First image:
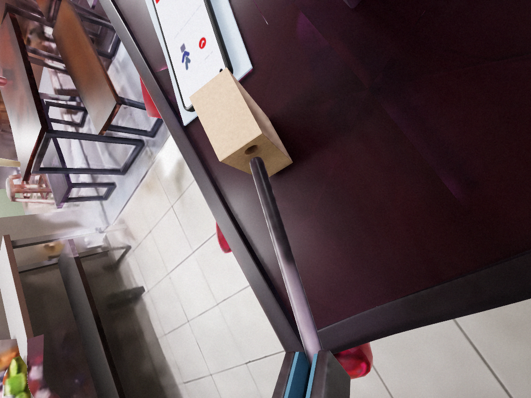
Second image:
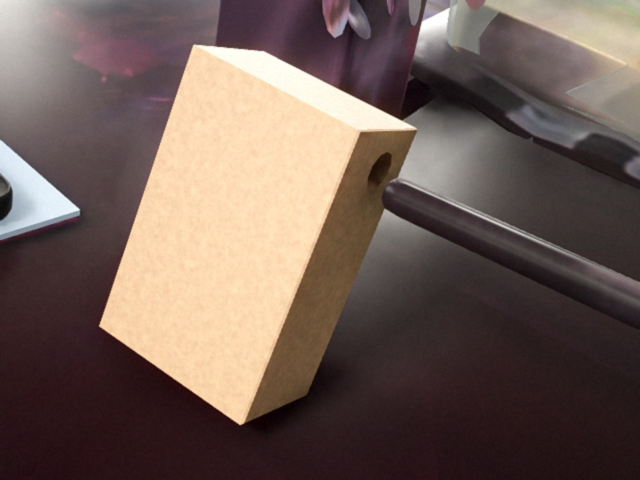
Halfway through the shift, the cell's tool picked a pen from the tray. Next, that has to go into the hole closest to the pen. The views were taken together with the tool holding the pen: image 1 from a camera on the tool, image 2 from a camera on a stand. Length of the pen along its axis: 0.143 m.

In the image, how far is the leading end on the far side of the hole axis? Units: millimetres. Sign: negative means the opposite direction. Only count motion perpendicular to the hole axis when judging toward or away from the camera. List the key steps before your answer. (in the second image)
The second image: leading end at (390, 192), hole at (379, 171)
The first image: leading end at (255, 159), hole at (251, 149)
Let g be the gap along the axis, d the offset away from the second image's camera, and s the offset downward in the second image
s ≈ 3.2 mm
In the second image it looks 4.7 mm out along the axis: 0.92 g + 0.39 d = 4.7
In the first image it looks -0.7 mm across the axis (right is positive): 1.0 d - 0.04 s = -0.7
Solving: g = 5.4 mm, d = -0.6 mm
=> -0.6
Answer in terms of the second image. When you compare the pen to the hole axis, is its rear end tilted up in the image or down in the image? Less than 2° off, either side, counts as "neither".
up
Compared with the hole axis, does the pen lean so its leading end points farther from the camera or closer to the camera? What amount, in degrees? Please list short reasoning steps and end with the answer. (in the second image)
If it were straight, the pen would be seen about 68° from end-on
It's seen about 59° from end-on
Its rear end leans 68 - 59 = 9° closer to the camera, so its leading end points farther from the camera
=> 9° farther
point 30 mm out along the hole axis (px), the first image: (273, 192)
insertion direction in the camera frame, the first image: [-0.44, -0.87, 0.22]
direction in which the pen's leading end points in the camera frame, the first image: [-0.28, -0.92, 0.27]
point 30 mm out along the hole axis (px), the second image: (488, 229)
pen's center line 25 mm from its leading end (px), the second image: (479, 233)
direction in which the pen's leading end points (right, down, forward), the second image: [-0.74, -0.38, 0.55]
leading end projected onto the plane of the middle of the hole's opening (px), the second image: (372, 182)
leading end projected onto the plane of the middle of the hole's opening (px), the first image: (251, 152)
